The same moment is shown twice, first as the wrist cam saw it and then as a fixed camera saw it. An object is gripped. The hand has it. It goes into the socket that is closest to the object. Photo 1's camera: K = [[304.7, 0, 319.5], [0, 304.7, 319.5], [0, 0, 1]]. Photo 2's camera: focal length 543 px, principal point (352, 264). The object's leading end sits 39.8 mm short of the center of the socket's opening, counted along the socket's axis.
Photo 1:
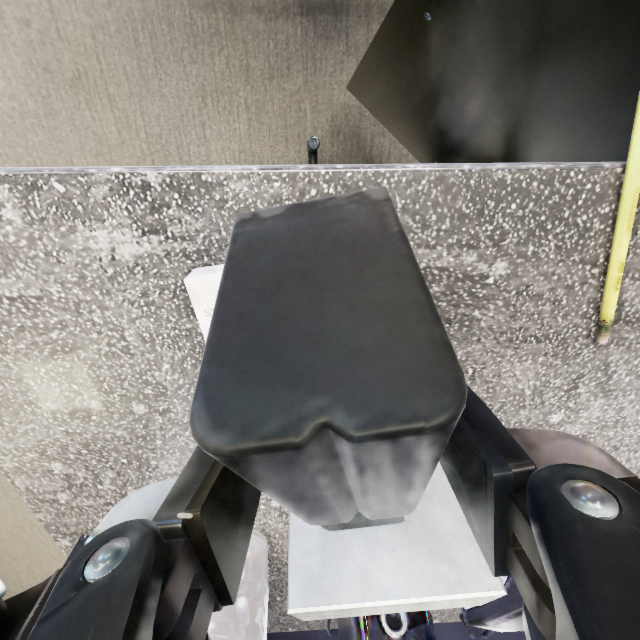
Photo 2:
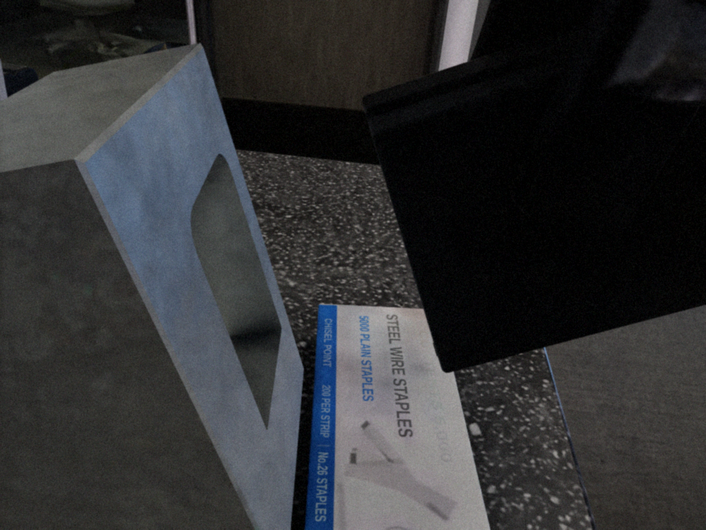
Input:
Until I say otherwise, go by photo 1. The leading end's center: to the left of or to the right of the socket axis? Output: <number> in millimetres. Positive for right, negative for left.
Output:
-1.5
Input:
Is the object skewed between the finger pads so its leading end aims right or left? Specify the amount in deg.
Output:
0°
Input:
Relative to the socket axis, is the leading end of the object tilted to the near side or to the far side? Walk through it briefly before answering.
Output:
If it were straight, the object would be seen about 28° from end-on
It's seen about 21° from end-on
Its tail end leans 28 - 21 = 7° to the near side, so its leading end points to the far side
Answer: Far side
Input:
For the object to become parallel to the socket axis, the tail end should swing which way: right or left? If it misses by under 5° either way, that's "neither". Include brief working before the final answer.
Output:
Leading end at (348, 424)
50 mm back along its center line: (330, 345)
If it were straight, that would be at (337, 324)
The difference has a component of 8.4 px left
At about 4.13 px/mm, that's 8.4 / 4.13 = 2.0 mm
Its tail end leans asin(2.0 / 50) = 2° that way, so its leading end points right
Answer: neither
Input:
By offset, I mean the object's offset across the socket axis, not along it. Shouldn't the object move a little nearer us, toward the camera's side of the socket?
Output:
No
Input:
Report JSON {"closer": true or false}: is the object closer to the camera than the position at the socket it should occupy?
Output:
{"closer": true}
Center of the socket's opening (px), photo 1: (354, 452)
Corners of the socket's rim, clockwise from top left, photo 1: (310, 401), (383, 392), (416, 522), (315, 532)
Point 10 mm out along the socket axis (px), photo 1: (353, 442)
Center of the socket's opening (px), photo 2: (244, 287)
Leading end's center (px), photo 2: (398, 232)
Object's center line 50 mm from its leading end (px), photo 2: (610, 168)
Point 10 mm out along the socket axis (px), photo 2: (283, 281)
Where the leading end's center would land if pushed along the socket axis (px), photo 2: (237, 258)
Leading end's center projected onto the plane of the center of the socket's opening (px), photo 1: (353, 469)
